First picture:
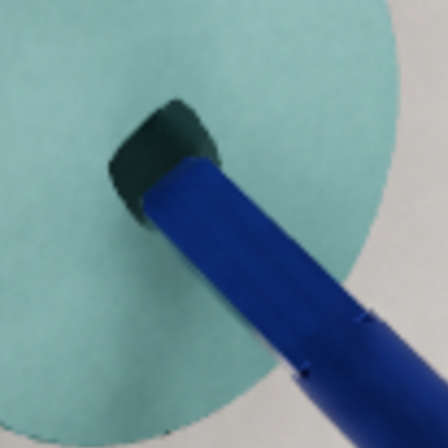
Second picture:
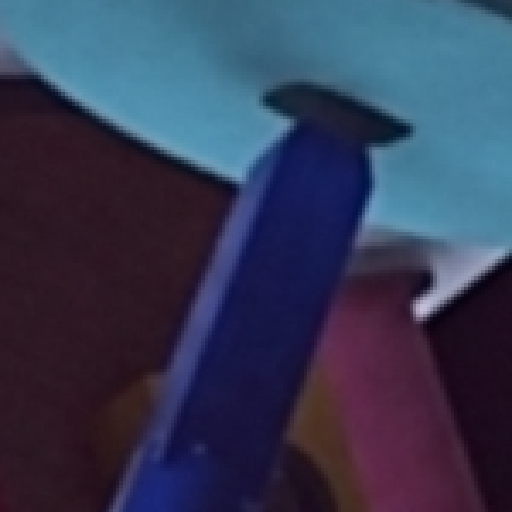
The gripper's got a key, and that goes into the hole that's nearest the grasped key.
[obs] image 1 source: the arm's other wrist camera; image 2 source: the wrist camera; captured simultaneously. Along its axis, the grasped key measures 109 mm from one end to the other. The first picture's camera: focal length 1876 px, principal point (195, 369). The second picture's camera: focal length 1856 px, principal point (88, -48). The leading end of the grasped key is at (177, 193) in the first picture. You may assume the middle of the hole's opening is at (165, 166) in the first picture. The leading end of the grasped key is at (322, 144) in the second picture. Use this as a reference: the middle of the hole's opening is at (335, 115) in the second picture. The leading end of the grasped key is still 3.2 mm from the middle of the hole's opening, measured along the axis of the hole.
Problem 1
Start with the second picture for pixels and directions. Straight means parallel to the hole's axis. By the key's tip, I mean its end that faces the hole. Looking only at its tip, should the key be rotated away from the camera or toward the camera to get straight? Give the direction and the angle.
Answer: Toward the camera, 11°
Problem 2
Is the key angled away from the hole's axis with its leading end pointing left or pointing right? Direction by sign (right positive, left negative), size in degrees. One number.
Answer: 3
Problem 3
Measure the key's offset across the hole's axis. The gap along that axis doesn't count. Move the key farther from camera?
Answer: Yes
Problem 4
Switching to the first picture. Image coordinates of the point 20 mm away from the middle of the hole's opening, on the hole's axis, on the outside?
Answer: (291, 231)
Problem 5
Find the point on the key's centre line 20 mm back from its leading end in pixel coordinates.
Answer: (288, 304)
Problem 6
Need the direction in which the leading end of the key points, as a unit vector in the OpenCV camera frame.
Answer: [-0.50, -0.55, 0.67]
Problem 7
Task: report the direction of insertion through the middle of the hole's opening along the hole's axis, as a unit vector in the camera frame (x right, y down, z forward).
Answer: [-0.57, -0.37, 0.73]
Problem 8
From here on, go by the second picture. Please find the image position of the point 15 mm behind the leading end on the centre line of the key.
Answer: (260, 310)
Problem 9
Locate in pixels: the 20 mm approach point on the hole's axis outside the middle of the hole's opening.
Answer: (264, 354)
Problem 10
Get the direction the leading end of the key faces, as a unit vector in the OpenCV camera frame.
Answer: [0.37, -0.78, 0.51]
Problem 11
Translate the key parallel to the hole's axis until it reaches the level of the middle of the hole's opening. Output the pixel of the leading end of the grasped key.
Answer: (333, 108)
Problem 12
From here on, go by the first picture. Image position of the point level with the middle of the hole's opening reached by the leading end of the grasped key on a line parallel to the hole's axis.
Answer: (158, 183)
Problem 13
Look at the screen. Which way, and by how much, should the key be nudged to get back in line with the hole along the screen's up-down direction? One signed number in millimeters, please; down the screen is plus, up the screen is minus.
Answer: -1.8 mm
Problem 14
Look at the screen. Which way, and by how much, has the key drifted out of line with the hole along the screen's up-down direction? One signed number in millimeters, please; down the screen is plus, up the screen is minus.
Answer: +1.8 mm
